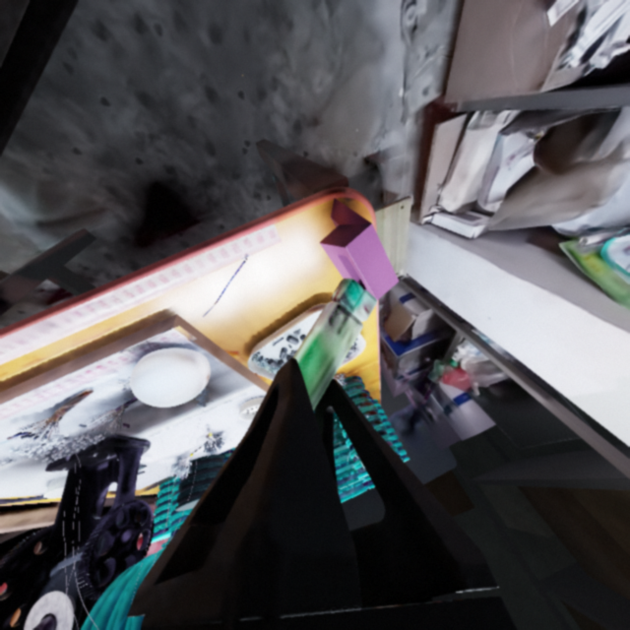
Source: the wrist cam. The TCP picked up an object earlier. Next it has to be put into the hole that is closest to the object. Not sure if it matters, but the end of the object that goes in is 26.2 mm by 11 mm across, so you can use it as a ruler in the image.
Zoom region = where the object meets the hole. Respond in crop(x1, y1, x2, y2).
crop(220, 170, 430, 380)
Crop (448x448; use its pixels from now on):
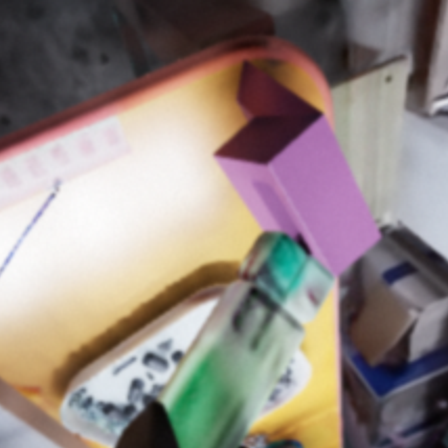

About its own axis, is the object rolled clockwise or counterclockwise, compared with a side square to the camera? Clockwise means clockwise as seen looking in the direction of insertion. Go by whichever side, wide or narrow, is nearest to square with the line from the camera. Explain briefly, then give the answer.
Across its leading end, its midline runs from (276, 226) to (328, 276)
Square to the camera, that would run from (266, 231) to (341, 274)
So it's rolled about 36° clockwise
Answer: clockwise

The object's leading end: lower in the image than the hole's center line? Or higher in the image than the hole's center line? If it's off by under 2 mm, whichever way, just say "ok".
lower

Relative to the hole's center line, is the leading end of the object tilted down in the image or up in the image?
up

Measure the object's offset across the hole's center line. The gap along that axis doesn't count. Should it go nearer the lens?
No

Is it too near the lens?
Yes

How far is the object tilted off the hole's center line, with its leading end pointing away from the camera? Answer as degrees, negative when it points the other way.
6

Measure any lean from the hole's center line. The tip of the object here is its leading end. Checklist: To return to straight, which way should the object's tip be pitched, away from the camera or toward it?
The tip should be pitched 6° toward the camera.

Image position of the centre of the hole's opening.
(282, 219)

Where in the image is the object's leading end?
(303, 252)

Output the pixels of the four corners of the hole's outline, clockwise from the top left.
(248, 178), (271, 184), (316, 259), (292, 247)

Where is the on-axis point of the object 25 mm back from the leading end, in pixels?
(258, 326)

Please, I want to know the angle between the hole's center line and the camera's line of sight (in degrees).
74

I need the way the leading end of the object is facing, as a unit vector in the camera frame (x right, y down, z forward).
[0.53, -0.84, 0.10]

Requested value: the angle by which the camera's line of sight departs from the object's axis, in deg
70

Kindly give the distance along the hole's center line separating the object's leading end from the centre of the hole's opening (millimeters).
5.5

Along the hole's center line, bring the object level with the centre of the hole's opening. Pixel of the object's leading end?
(318, 239)

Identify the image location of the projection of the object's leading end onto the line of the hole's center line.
(269, 230)

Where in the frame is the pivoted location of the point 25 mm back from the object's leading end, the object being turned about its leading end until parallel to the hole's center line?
(238, 310)
